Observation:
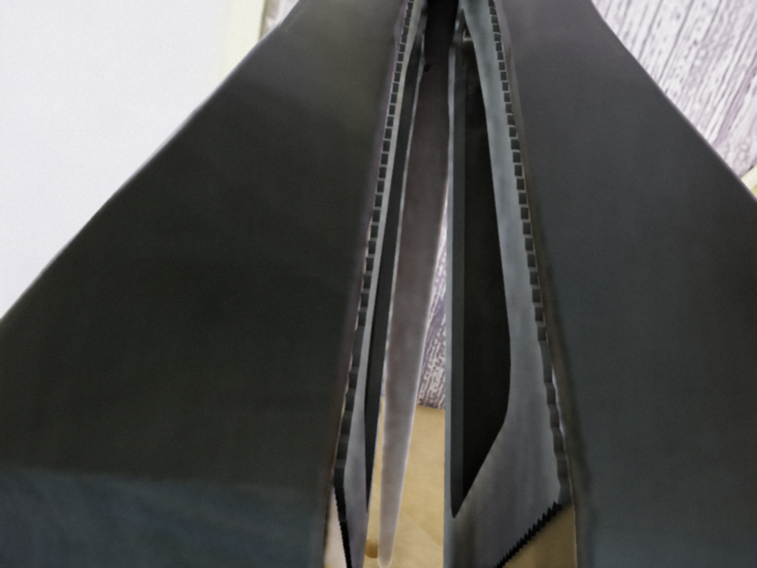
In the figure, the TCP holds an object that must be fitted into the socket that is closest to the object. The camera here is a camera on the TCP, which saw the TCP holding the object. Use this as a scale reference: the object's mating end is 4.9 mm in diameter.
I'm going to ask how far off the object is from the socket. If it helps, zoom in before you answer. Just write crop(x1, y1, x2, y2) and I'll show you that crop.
crop(340, 468, 440, 568)
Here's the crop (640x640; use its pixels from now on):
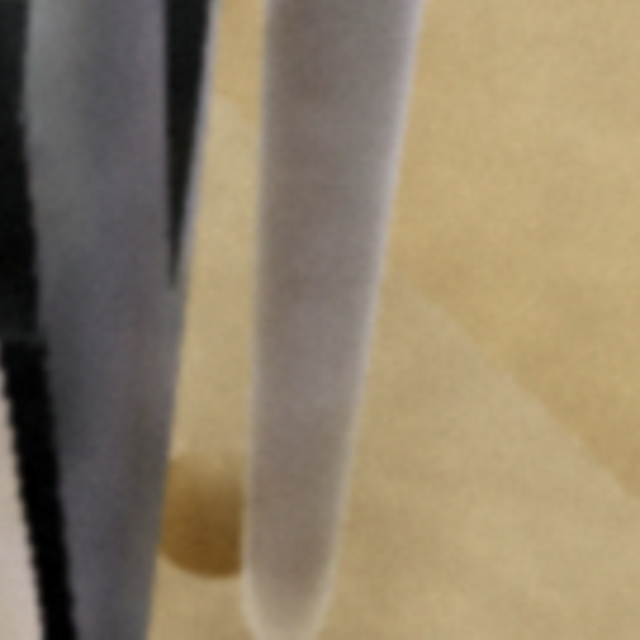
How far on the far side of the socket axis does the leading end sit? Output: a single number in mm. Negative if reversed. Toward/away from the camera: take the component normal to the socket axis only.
-9.0
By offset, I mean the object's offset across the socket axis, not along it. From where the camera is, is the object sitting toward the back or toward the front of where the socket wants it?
front
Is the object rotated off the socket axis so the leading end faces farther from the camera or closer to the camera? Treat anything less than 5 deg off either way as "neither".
Farther
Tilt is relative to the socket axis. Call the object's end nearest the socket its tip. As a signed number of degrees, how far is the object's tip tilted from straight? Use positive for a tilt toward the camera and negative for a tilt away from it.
-11.7°
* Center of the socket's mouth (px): (216, 512)
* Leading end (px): (284, 610)
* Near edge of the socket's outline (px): (210, 578)
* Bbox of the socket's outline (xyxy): [143, 447, 288, 577]
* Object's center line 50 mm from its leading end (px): (329, 151)
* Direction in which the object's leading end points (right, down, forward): [-0.03, 0.58, 0.81]
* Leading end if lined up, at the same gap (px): (222, 420)
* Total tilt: 11.7 deg
